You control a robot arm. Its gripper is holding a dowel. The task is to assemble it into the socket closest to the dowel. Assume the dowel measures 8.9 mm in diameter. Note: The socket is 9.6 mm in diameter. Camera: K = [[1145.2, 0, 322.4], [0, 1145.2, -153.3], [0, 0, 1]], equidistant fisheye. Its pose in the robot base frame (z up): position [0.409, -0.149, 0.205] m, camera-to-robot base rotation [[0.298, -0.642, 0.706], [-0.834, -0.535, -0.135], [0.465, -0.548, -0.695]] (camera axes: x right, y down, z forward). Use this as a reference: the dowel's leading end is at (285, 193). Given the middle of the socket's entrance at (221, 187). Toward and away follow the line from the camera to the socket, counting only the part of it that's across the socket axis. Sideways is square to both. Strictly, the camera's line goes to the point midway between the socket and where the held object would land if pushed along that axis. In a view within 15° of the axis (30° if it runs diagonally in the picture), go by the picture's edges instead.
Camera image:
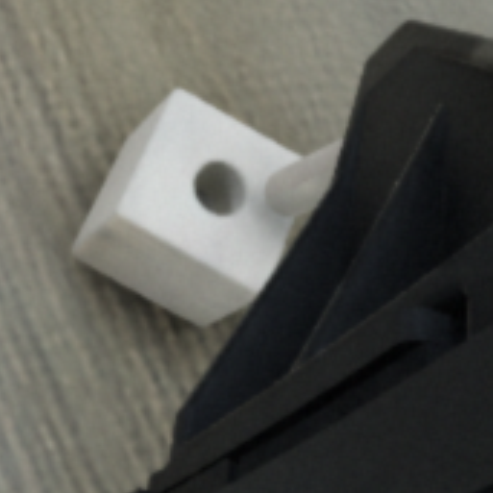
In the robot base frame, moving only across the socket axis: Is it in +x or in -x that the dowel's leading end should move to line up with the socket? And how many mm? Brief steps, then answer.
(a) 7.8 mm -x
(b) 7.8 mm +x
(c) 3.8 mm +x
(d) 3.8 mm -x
Move down in the image ≈ -7.6 mm, along [-0.45, -0.89, 0.00]
Move away from the camera ≈ -8.1 mm, along [0.89, -0.45, 0.00]
x: -7.6 × -0.45 + -8.1 × 0.89 = -3.8 mm
=> d

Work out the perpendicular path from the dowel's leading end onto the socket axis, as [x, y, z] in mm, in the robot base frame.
[-3.7, 10.4, 0.0]

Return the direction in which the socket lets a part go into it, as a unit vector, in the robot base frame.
[0.00, 0.00, -1.00]

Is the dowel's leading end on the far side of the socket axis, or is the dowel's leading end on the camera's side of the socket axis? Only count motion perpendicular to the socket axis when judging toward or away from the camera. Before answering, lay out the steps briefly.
Leading end at (285, 193), socket at (221, 187)
Gap along the axis ≈ 2.9 mm
Pushed straight in, it lands at (278, 198)
Its miss has a component of 38.6 px away from the camera
Scale that way ≈ 4.78 px/mm
Offset = 38.6 / 4.78 = 8.1 mm
=> Far side

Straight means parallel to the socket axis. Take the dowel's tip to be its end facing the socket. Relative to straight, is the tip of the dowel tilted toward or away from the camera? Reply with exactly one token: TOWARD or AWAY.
AWAY

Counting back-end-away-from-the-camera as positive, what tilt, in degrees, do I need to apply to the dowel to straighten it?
3 degrees

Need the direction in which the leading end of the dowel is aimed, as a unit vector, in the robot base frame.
[0.09, 0.06, -0.99]

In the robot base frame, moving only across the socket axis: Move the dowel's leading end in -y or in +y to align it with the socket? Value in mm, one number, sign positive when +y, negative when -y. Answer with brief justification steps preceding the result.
Move down in the image ≈ -7.6 mm, along [-0.45, -0.89, 0.00]
Move away from the camera ≈ -8.1 mm, along [0.89, -0.45, 0.00]
y: -7.6 × -0.89 + -8.1 × -0.45 = 10.4 mm
=> 10.4

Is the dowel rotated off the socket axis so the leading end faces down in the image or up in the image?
Up

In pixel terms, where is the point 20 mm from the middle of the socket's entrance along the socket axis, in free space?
(270, 149)

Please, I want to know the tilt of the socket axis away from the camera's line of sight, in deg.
30 degrees

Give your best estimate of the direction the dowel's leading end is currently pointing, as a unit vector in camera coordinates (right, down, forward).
[-0.48, 0.45, 0.75]

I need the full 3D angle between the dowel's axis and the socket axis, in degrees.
6 degrees
